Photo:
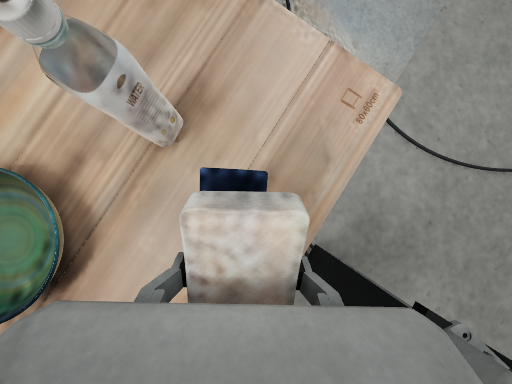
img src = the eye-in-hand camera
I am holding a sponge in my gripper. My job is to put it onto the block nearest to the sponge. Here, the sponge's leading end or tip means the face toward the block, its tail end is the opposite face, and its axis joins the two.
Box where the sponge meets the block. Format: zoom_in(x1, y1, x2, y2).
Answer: zoom_in(140, 100, 410, 370)
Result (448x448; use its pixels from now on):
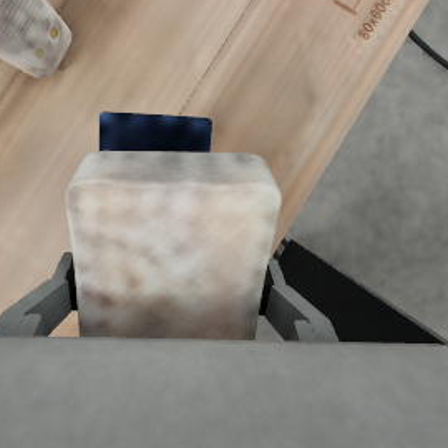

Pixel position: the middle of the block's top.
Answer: (152, 229)

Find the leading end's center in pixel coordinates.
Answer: (170, 264)

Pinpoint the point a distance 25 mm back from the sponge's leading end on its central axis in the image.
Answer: (168, 309)

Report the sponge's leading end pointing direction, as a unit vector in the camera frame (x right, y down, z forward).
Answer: [-0.04, -0.43, 0.90]

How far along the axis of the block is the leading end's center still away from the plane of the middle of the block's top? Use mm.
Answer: Unclear when looking along the axis: probably 23 to 43 mm. A look from the side would settle it.

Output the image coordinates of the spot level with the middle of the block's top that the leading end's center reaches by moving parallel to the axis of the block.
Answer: (170, 247)

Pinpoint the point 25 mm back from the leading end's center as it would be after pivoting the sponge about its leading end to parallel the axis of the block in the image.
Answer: (169, 284)

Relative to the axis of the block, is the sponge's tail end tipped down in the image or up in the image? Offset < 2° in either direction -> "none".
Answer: Down

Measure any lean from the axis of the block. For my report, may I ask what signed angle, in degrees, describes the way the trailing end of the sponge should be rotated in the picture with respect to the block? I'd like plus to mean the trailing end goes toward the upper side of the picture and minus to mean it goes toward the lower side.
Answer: +26.1°

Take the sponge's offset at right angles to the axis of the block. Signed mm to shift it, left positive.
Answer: 10 mm

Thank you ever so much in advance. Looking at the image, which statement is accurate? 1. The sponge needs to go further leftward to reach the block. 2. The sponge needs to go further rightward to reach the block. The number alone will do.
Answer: 1

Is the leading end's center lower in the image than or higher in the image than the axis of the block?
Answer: Lower

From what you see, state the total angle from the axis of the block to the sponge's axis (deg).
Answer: 26.1°
